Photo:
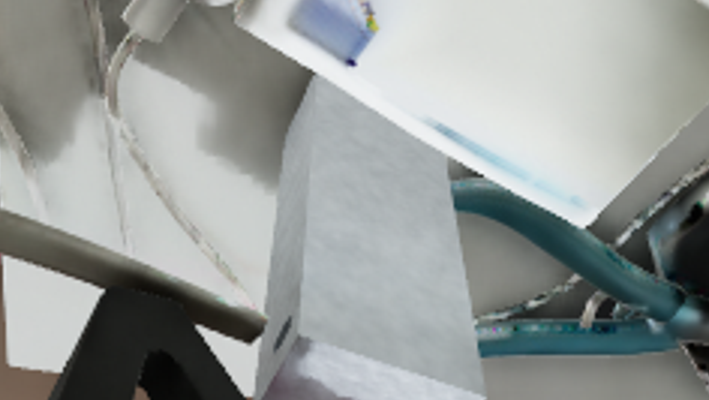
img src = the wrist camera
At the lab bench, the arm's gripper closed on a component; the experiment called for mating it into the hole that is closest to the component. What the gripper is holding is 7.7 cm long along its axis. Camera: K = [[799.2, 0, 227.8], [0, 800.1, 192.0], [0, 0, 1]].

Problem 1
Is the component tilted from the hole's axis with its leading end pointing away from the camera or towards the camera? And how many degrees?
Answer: 4° away
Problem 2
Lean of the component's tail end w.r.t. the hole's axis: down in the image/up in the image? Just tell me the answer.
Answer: Up
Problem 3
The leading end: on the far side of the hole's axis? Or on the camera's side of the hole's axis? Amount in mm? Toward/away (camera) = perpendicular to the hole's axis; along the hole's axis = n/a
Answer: Unclear from this view: somewhere between 4.0 mm to the camera's side and 8.0 mm to the far side. A closer look or another angle would help.
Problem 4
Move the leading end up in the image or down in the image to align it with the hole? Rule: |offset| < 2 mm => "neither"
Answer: neither
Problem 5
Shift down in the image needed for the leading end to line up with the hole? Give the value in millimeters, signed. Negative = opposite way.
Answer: -0.7
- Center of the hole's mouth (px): (282, 334)
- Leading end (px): (263, 332)
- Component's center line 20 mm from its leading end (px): (162, 295)
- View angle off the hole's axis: 78°
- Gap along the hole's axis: 3.2 mm
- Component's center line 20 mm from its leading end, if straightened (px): (160, 297)
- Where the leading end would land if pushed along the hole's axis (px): (279, 337)
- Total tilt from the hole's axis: 5°
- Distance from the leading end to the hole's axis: 1.9 mm
